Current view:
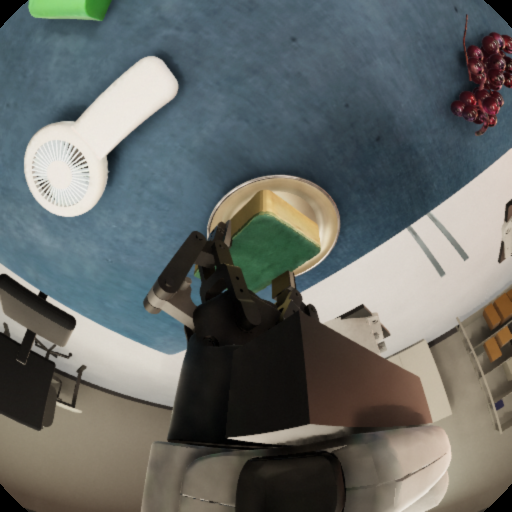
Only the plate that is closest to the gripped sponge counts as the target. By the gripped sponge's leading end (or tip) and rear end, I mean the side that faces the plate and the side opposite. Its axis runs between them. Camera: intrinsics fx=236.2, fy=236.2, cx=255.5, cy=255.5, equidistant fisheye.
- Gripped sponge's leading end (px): [254, 240]
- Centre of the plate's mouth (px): [275, 237]
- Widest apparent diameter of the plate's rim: 129 px
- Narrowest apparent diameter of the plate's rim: 100 px
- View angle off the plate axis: 40.4°
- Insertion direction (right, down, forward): [-0.07, -0.69, 0.72]
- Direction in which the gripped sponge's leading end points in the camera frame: [0.02, -0.79, 0.62]
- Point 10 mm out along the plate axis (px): [276, 244]
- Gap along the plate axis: 12.7 mm
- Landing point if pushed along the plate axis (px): [253, 232]

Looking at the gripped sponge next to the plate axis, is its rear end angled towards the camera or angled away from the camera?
Away

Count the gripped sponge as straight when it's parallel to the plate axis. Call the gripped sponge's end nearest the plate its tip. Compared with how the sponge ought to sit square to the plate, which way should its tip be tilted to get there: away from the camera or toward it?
Away from the camera

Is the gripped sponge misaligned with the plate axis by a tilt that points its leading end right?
Yes

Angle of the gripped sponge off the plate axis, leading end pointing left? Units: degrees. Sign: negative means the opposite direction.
-6.1

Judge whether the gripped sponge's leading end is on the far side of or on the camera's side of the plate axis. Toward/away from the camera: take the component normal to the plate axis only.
Camera's side
